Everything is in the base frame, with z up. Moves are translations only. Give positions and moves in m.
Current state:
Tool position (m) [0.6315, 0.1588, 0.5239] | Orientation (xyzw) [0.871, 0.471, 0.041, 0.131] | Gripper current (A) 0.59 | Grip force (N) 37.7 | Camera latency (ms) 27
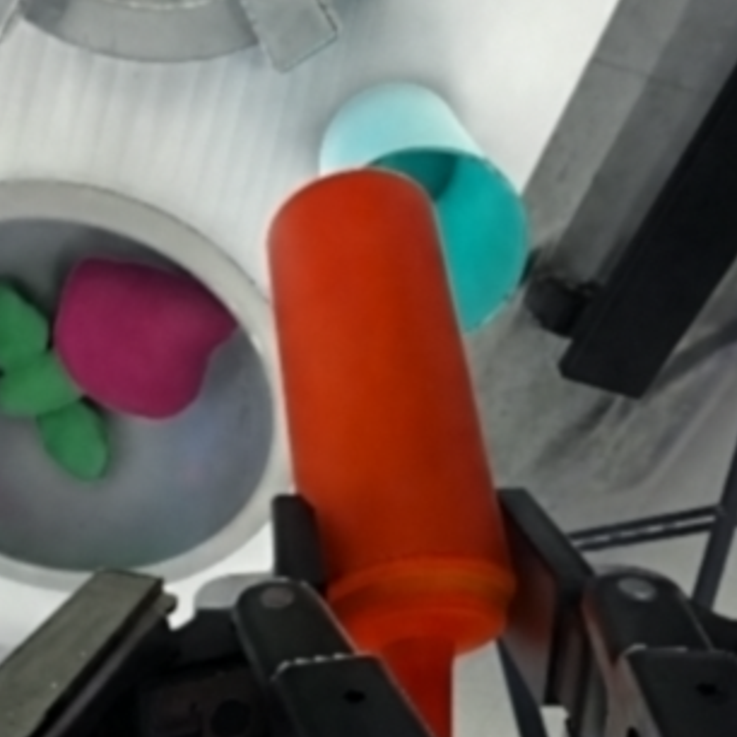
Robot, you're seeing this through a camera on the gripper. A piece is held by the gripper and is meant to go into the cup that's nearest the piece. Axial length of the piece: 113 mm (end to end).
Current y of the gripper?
0.1588
